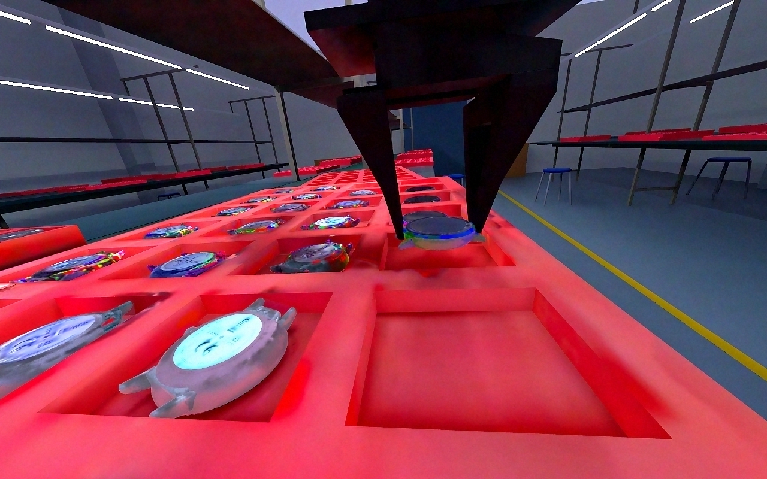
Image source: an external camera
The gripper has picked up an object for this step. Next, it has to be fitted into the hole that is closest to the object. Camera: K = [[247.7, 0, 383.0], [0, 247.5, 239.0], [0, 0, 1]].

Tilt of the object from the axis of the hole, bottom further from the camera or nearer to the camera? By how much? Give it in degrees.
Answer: nearer, 1°

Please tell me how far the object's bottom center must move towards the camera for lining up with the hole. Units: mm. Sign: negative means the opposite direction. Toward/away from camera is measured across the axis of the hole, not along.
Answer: 3.3
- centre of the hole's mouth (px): (438,246)
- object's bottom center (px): (437,241)
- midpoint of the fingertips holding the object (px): (438,233)
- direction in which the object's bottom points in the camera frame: [0.08, 0.94, 0.33]
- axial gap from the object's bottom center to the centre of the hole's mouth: 1.9 mm
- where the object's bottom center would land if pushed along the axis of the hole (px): (437,244)
